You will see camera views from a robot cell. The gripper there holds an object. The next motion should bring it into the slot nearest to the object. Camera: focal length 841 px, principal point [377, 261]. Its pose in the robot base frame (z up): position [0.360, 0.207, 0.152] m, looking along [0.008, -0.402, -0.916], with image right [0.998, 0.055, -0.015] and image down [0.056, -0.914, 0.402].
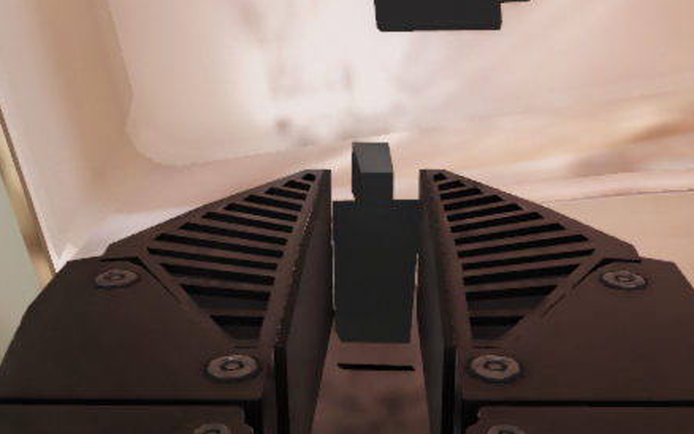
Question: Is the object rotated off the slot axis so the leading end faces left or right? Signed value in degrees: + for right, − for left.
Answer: -1

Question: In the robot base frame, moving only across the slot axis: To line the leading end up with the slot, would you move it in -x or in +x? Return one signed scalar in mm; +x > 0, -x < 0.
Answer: 0.5

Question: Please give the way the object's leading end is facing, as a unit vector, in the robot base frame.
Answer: [0.04, -0.97, -0.23]

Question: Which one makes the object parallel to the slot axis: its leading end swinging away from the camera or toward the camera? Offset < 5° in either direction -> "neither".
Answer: Toward

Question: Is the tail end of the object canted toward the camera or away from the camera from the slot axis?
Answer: Toward

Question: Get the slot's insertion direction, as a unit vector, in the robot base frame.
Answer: [0.06, -1.00, 0.00]

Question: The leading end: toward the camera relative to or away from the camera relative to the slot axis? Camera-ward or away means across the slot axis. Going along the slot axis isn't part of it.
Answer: Toward

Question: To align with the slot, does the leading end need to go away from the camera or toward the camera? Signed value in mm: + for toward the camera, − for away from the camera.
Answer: -2.0

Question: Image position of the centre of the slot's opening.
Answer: [376, 367]

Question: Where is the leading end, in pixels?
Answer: [373, 344]

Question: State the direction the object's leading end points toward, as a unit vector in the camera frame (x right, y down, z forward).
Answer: [-0.01, 0.80, 0.60]

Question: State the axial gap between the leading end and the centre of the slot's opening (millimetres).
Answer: 6.2

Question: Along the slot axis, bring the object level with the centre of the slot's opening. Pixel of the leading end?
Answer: [373, 373]
